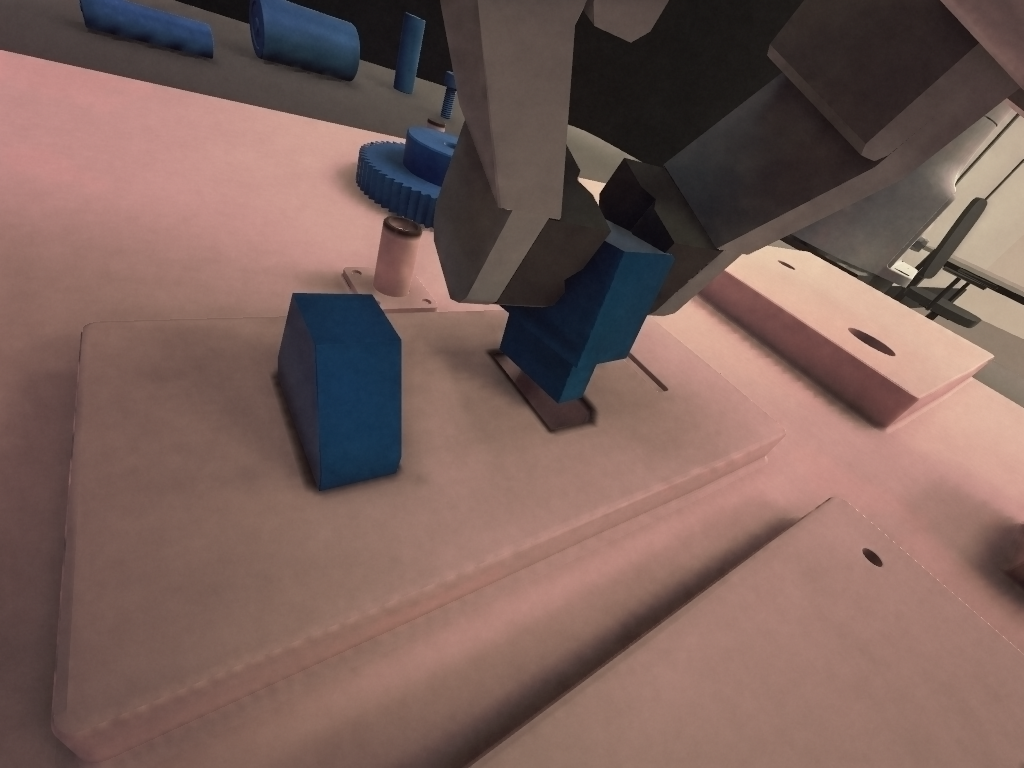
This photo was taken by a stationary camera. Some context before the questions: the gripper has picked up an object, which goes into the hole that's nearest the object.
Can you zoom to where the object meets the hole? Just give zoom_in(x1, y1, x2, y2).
zoom_in(420, 230, 710, 520)
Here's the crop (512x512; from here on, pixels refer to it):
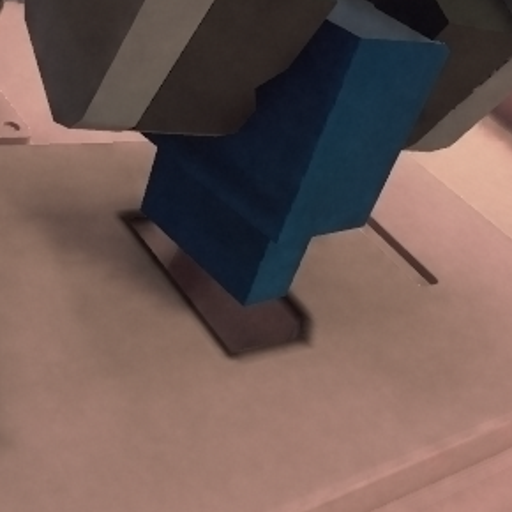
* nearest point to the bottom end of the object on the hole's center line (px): [233, 246]
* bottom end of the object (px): [217, 249]
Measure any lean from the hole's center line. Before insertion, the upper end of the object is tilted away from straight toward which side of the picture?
Left
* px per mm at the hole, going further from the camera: 5.4
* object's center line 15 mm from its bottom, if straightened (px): [279, 120]
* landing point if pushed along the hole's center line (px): [204, 276]
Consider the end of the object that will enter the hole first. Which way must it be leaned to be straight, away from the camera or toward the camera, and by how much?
Away from the camera, 3.7°
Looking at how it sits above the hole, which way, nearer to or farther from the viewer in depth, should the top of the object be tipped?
Toward the viewer
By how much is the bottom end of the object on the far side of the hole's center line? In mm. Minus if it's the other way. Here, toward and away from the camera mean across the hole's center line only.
-1.8
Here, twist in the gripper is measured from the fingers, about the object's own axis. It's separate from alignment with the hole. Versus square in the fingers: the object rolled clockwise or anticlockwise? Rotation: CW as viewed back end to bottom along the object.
anticlockwise
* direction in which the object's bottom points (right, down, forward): [-0.27, 0.80, 0.53]
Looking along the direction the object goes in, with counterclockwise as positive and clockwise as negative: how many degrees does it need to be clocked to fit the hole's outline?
-3.1°
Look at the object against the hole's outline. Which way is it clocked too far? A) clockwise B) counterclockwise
B
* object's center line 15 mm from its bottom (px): [269, 111]
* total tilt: 5.7°
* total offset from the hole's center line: 2.2 mm
